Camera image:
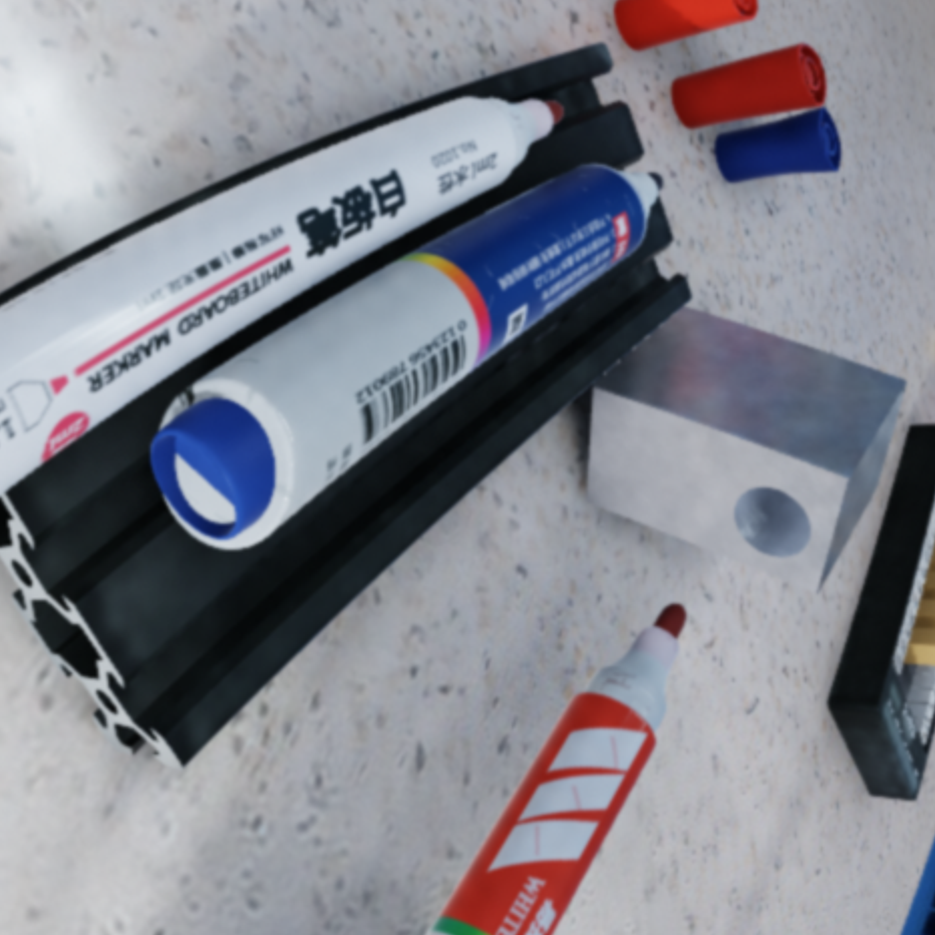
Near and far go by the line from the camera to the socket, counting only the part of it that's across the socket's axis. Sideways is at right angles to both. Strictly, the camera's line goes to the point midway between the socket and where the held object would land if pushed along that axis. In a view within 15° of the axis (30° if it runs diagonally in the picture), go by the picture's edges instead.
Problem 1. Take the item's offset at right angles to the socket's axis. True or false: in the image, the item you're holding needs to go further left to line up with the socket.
False
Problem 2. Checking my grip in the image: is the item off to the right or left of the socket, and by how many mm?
Left, 5 mm
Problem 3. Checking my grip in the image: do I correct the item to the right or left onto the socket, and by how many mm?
Right, 5 mm
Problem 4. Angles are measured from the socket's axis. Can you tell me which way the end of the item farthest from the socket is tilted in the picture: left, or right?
Right
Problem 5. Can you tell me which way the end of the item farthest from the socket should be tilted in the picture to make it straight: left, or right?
Left
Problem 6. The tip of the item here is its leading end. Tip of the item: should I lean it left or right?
Right.
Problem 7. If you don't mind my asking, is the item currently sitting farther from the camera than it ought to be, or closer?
closer
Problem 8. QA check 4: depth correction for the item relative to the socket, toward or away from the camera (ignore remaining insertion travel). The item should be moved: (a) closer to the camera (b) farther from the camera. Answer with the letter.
b
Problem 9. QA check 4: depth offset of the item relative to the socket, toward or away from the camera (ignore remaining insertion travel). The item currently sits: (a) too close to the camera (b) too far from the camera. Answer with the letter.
a
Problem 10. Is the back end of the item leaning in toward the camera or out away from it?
away
